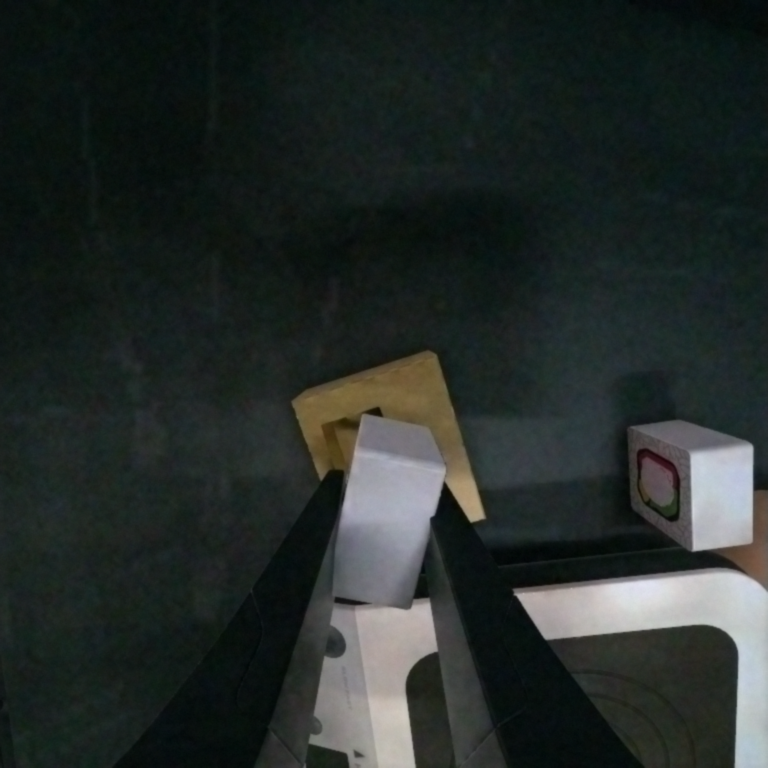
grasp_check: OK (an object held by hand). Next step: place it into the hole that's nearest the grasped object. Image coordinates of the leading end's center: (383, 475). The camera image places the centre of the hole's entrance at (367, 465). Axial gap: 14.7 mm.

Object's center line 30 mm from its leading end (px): (383, 532)
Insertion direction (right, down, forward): [0.00, -0.16, 0.99]
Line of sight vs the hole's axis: 22 degrees
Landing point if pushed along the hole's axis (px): (383, 458)
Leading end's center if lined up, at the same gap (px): (364, 483)
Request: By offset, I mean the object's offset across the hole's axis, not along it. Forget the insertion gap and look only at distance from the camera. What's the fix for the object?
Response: Move it away from the camera.
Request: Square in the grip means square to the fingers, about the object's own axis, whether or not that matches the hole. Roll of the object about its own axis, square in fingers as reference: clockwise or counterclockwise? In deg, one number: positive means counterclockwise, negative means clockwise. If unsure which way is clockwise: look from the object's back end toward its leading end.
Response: -12
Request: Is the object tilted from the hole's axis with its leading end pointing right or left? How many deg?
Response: Left, 1 degree
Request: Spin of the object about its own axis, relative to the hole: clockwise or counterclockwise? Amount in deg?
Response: Clockwise, 30 degrees
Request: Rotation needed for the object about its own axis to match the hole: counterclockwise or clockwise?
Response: Counterclockwise
